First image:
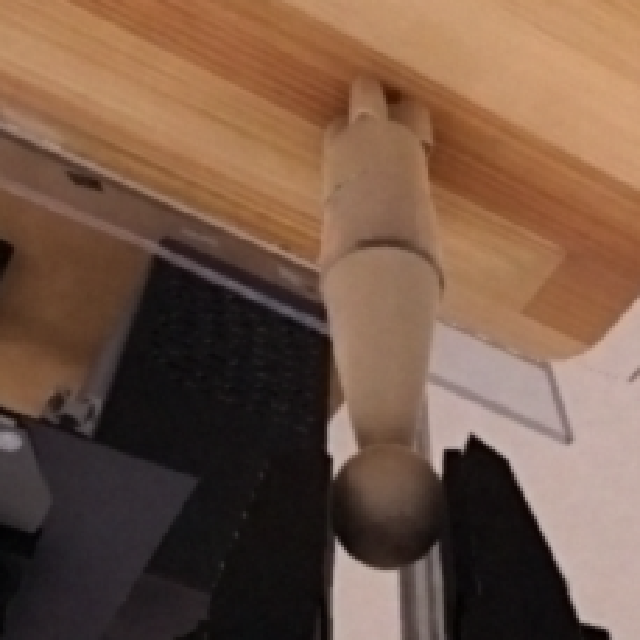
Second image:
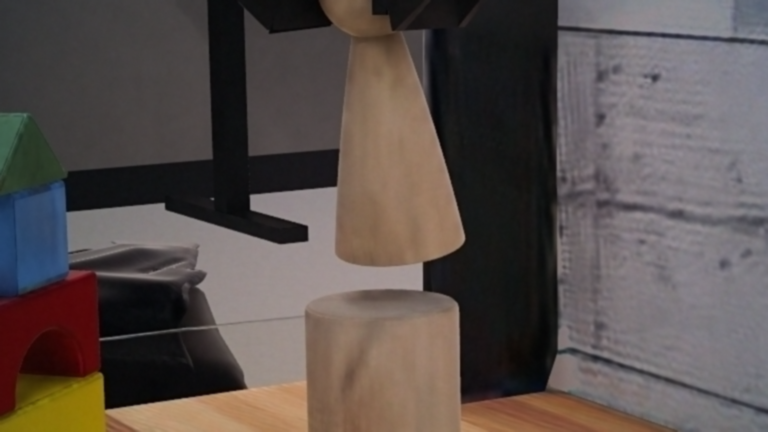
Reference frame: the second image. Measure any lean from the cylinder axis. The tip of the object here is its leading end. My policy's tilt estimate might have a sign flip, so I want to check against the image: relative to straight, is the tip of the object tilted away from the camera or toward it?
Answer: The tip is tilted away from the camera.
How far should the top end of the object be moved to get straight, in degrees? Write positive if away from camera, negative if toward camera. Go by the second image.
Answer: +8.5°
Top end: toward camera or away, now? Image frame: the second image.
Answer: toward
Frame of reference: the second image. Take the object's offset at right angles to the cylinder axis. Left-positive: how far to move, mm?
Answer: 3.7 mm
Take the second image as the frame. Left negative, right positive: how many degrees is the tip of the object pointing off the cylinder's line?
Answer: 5.0°
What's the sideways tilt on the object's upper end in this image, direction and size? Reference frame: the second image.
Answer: Left, 5.0°
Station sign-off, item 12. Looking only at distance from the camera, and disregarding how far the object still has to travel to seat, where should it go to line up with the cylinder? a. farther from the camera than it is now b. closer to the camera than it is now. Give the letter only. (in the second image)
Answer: b
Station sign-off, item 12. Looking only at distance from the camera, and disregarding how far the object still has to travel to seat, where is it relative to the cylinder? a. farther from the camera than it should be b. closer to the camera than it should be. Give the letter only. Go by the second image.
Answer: a
